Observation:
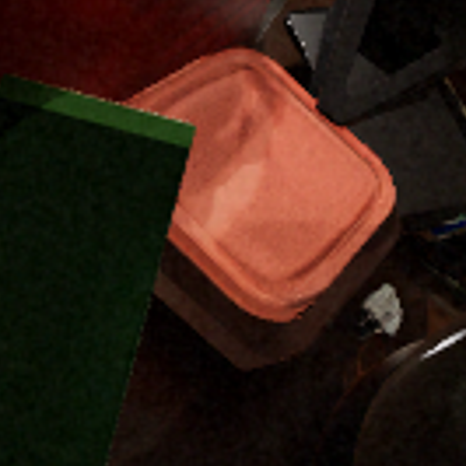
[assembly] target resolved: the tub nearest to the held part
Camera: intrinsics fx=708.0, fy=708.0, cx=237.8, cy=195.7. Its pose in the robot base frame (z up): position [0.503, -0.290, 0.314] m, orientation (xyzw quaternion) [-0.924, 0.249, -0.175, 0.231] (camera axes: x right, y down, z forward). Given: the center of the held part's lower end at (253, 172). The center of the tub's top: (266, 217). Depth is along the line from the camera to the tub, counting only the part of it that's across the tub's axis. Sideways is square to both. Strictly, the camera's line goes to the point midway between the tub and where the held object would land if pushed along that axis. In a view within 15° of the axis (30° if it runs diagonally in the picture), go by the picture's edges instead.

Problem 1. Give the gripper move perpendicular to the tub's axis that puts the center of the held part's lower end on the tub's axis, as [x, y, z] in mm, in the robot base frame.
[2.1, -13.6, 0.0]

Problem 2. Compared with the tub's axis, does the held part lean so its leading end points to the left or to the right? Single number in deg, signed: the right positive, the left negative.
-10

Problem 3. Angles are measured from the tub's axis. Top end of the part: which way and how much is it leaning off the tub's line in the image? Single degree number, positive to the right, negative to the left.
10°

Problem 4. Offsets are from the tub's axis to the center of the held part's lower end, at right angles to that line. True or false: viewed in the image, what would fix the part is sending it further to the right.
True

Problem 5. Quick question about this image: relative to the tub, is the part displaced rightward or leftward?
It's displaced leftward.

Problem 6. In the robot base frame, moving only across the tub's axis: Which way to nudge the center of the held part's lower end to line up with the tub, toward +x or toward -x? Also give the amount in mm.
+x, 2.1 mm

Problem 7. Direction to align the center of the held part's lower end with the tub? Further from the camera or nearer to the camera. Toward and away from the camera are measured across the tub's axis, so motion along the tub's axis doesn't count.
Nearer

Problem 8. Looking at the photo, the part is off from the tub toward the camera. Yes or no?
No

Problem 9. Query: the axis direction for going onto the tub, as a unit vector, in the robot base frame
[0.00, 0.00, -1.00]

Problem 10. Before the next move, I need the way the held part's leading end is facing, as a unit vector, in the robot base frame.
[-0.24, 0.05, -0.97]

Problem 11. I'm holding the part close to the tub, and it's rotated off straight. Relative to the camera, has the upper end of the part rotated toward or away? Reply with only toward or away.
away

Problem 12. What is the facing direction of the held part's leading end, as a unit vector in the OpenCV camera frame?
[-0.42, 0.55, 0.72]

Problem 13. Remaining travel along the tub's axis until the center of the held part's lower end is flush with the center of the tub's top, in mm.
Hard to tell from this far: about 11 to 42 mm. A closer look would help.

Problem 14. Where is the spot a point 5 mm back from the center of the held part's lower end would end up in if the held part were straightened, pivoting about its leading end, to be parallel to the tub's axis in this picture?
(256, 165)
